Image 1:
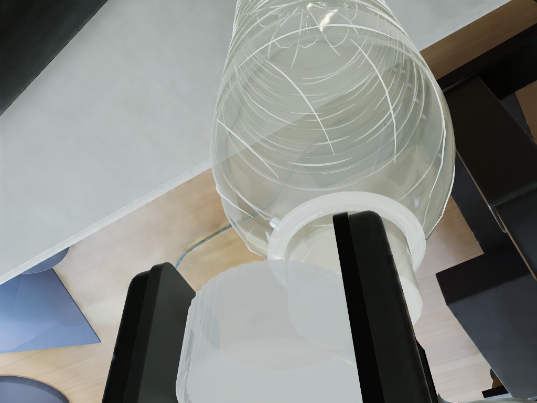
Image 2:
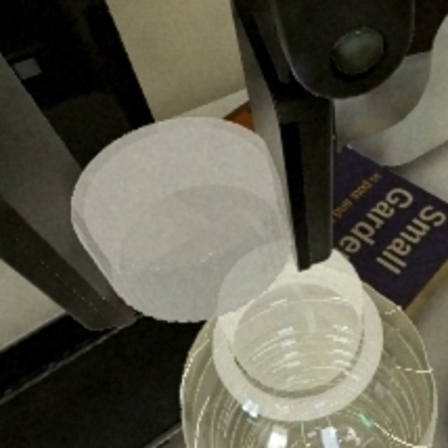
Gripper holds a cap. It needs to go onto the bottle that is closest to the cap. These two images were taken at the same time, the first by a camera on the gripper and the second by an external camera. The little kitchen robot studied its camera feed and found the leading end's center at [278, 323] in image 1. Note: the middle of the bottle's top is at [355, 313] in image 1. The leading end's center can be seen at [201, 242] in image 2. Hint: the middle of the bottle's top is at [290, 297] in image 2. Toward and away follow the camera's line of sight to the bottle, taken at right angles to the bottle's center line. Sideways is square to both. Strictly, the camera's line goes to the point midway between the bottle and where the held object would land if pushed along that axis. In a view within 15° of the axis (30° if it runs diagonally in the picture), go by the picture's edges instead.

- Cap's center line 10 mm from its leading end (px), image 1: [278, 380]
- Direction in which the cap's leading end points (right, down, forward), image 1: [0.02, -0.61, 0.80]
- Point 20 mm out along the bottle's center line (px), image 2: [274, 221]
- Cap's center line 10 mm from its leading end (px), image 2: [183, 198]
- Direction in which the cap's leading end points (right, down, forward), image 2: [0.03, 0.55, 0.83]
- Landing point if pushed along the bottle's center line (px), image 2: [211, 265]
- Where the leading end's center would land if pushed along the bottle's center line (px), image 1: [278, 290]

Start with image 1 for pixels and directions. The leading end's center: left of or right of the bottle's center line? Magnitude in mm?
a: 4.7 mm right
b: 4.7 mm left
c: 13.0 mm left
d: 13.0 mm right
c

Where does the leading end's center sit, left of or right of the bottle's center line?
Left

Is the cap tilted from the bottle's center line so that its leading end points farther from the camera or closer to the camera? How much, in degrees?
Farther, 2.3°

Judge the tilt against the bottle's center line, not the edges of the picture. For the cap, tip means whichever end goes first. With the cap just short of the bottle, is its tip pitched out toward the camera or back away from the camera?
Back away from the camera

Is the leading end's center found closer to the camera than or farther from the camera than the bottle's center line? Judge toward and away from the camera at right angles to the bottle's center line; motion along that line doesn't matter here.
Closer

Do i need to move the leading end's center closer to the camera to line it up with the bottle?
No

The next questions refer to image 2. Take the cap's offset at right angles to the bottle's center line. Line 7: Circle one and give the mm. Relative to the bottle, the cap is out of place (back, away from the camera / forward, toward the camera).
Back, away from the camera, 10.8 mm

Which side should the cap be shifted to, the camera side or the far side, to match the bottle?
The camera side, 10.8 mm.
